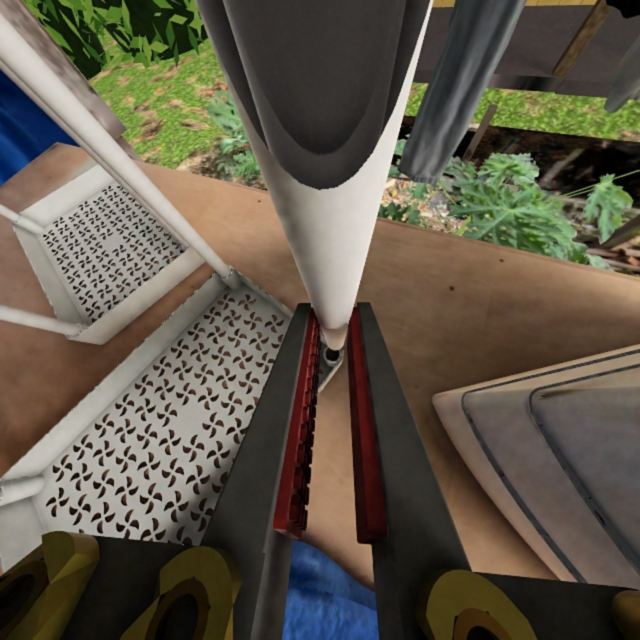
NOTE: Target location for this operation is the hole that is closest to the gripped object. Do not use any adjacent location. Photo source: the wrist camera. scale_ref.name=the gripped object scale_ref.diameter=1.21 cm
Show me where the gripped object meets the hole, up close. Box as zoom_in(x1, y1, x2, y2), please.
zoom_in(280, 290, 380, 390)
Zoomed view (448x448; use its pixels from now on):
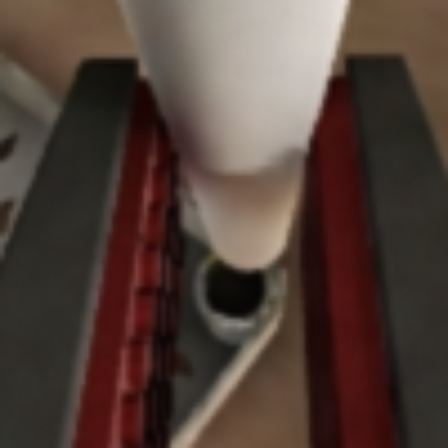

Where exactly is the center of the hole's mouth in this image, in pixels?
(234, 286)

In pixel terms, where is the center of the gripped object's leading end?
(248, 232)

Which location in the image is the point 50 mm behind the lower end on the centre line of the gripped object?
(244, 169)

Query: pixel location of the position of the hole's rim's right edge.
(266, 285)

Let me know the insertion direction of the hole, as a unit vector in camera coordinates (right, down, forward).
[0.11, 0.35, 0.93]

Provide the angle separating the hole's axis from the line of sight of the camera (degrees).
11 degrees

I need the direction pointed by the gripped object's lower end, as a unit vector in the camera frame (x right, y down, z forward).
[0.08, 0.24, 0.97]

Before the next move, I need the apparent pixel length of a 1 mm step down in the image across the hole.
5.1

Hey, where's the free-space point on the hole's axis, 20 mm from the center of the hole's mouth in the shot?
(228, 264)

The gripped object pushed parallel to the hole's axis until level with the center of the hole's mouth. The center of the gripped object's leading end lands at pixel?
(254, 275)

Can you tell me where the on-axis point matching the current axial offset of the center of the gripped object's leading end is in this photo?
(224, 245)

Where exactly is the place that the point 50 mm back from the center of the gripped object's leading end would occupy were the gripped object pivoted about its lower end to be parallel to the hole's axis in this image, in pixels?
(233, 117)

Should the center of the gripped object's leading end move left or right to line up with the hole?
Left

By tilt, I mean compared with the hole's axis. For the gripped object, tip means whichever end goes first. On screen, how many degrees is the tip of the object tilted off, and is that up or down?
7°, up

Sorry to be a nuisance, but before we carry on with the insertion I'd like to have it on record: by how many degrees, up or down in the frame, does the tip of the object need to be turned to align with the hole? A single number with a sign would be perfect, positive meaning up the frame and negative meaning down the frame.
-7°

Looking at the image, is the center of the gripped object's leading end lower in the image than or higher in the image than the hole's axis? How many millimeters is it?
Higher, 2.0 mm

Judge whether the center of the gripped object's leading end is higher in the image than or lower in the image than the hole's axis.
Higher

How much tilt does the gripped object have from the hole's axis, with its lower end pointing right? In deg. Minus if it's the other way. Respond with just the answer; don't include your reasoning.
-1

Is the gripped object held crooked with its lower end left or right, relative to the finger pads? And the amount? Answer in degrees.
0 degrees
